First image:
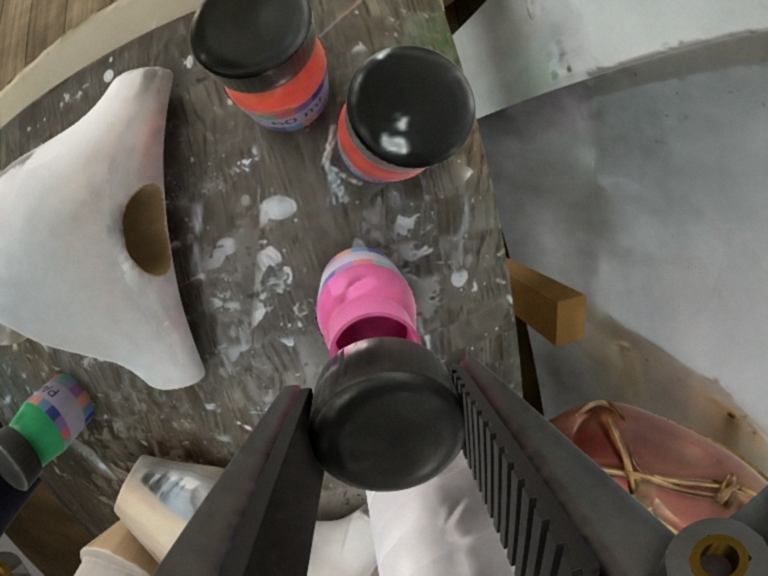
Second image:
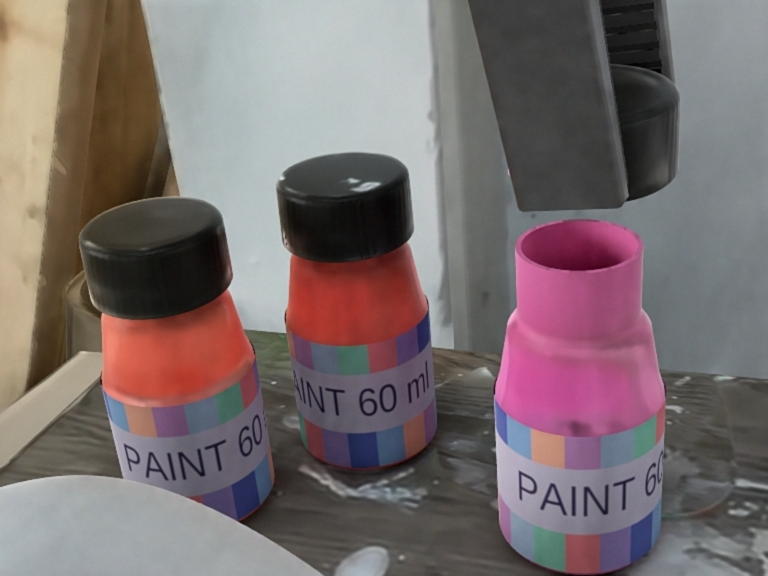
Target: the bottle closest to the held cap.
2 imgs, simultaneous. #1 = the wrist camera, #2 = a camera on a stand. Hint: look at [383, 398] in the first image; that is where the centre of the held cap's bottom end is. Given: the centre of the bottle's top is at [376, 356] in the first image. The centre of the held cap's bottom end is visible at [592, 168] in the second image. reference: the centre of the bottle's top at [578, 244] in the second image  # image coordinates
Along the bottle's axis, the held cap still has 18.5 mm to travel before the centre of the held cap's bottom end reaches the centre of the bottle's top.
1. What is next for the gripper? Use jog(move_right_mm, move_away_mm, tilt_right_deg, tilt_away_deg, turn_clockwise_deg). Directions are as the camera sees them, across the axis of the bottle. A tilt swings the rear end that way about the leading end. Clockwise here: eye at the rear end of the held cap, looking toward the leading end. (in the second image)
jog(-2.8, 1.2, 1, 3, 0)
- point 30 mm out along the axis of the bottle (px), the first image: [389, 414]
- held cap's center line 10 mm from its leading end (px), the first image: [386, 422]
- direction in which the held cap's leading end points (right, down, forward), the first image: [-0.07, -0.28, 0.96]
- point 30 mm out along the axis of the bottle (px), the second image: [578, 115]
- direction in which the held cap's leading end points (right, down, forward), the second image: [0.10, 0.86, 0.50]
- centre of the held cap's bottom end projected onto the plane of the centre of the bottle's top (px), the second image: [591, 247]
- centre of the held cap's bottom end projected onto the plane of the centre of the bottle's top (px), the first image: [376, 365]
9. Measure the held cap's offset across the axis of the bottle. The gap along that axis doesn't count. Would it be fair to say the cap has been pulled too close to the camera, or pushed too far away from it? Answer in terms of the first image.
pushed
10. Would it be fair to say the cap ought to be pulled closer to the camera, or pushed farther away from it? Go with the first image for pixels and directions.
pulled
